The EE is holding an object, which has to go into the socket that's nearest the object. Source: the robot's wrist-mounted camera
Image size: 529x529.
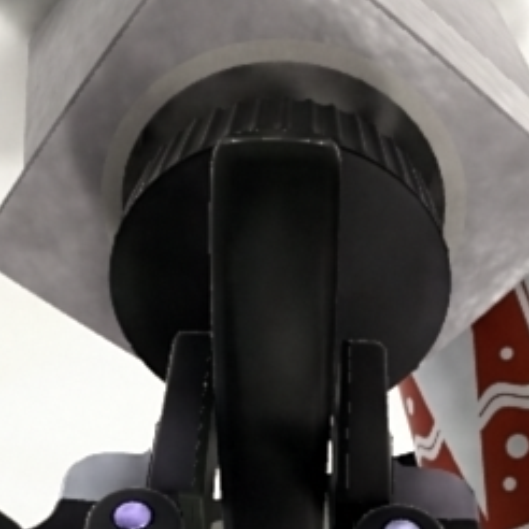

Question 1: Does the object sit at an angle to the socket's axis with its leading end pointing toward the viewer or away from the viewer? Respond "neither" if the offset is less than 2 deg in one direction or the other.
away

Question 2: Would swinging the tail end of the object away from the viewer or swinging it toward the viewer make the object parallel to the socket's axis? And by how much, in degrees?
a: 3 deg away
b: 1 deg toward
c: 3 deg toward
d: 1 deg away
a

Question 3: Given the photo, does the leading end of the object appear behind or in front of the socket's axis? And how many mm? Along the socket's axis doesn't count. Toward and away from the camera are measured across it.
5 mm behind

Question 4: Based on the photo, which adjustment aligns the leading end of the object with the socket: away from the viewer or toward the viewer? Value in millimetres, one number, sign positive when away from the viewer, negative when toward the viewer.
-5

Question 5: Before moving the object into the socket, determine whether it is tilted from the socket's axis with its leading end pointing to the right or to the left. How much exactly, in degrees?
1 deg left

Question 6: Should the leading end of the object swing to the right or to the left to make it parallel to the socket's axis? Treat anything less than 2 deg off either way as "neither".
neither
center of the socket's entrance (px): (282, 215)
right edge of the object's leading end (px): (432, 251)
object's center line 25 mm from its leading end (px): (278, 305)
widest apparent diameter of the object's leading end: 304 px
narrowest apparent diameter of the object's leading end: 264 px
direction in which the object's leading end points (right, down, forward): [-0.02, -0.48, 0.88]
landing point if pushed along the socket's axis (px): (282, 234)
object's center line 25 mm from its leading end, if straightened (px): (276, 310)
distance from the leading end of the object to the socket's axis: 5 mm
